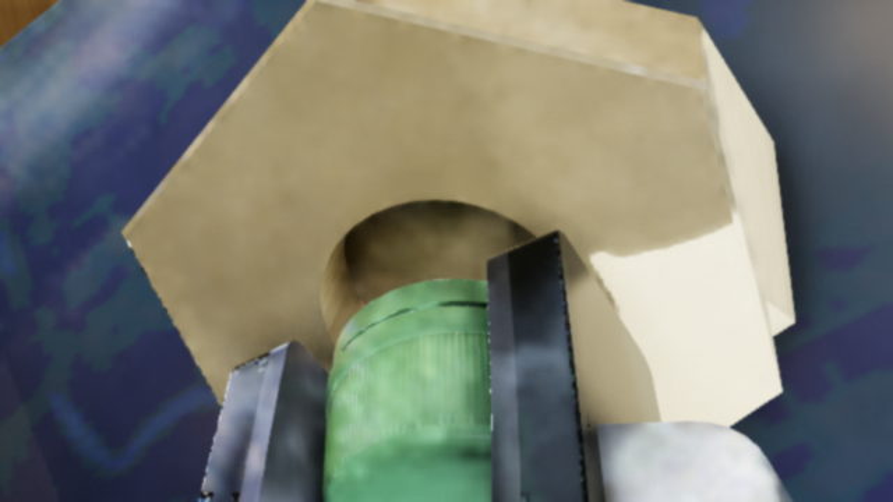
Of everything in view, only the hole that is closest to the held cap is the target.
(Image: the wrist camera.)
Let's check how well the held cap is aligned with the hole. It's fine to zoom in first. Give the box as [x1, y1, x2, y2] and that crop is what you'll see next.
[140, 2, 640, 502]
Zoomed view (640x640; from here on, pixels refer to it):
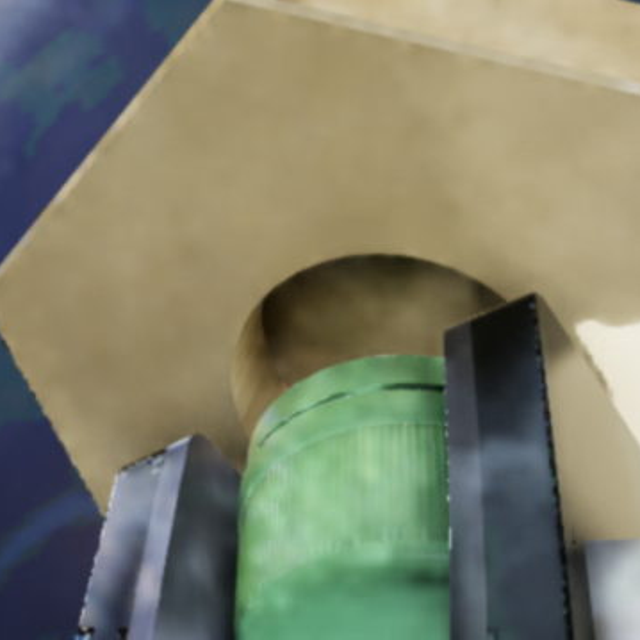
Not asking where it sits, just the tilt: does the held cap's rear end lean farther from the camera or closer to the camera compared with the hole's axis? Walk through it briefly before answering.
Leading end at [400, 460]
10 mm back along its center line: [403, 558]
If it were straight, that would be at [380, 540]
The difference has a component of 14.7 px farther from the camera
At about 9.74 px/mm, that's 14.7 / 9.74 = 1.5 mm
Its rear end leans asin(1.5 / 10) = 9° that way, so its leading end points closer to the camera
So: Farther
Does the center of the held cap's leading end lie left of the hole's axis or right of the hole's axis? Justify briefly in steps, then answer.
Leading end at [400, 460], hole at [392, 399]
Gap along the axis ≈ 8.0 mm
Pushed straight in, it lands at [414, 404]
Its miss has a component of 22.2 px right
Scale that way ≈ 11.4 px/mm
Offset = 22.2 / 11.4 = 1.9 mm
So: Right
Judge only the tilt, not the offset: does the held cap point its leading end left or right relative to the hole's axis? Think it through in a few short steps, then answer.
Leading end at [400, 460]
10 mm back along its center line: [403, 558]
If it were straight, that would be at [380, 540]
The difference has a component of 27.8 px right
At about 13.04 px/mm, that's 27.8 / 13.04 = 2.1 mm
Its rear end leans asin(2.1 / 10) = 12° that way, so its leading end points left
So: Left
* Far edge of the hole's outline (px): [361, 521]
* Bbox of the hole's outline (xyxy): [232, 254, 559, 527]
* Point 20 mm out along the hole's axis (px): [350, 551]
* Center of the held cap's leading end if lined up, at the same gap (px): [377, 454]
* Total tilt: 15°
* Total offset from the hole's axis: 1.9 mm
